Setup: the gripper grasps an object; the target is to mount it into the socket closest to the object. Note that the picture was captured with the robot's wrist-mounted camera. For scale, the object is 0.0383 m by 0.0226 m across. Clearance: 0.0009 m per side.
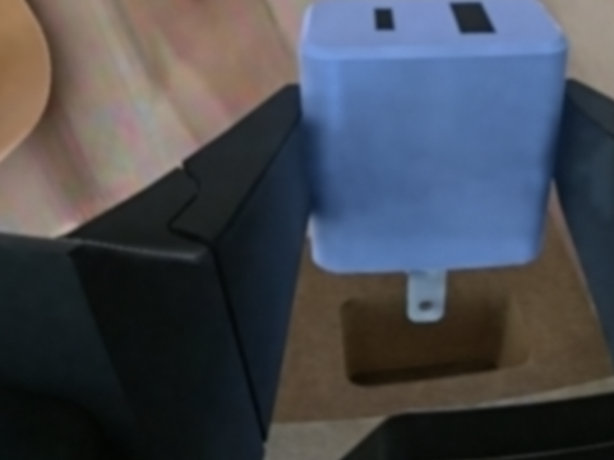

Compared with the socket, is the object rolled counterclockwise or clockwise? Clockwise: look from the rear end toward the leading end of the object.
clockwise

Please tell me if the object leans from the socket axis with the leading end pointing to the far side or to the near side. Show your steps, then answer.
Leading end at (422, 294)
50 mm back along its center line: (430, 57)
If it were straight, that would be at (429, 76)
The difference has a component of 21.4 px to the far side
At about 3.61 px/mm, that's 21.4 / 3.61 = 5.9 mm
Its rear end leans asin(5.9 / 50) = 7° that way, so its leading end points to the near side
So: near side

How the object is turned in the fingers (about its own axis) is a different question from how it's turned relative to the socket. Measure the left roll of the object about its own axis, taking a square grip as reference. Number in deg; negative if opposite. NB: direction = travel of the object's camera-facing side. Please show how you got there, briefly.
Across its leading end, its midline runs from (406, 295) to (438, 293)
Square in the fingers, that would run from (406, 294) to (438, 293)
So it's rolled about 1° right
So: -1

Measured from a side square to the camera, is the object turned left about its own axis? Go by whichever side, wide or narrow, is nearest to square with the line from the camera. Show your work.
Across its leading end, its midline runs from (406, 295) to (438, 293)
Square to the camera, that would run from (406, 293) to (438, 294)
So it's rolled about 6° right
So: no

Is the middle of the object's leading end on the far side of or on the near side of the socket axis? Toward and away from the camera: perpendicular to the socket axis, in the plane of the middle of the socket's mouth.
near side

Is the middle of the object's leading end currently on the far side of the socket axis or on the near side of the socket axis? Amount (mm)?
near side, 5.7 mm

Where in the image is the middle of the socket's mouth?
(433, 332)

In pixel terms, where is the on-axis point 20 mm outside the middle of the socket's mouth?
(437, 275)

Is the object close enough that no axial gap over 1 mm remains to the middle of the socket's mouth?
no

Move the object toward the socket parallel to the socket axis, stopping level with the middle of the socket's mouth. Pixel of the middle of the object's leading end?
(419, 352)

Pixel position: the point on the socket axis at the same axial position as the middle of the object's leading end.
(437, 272)
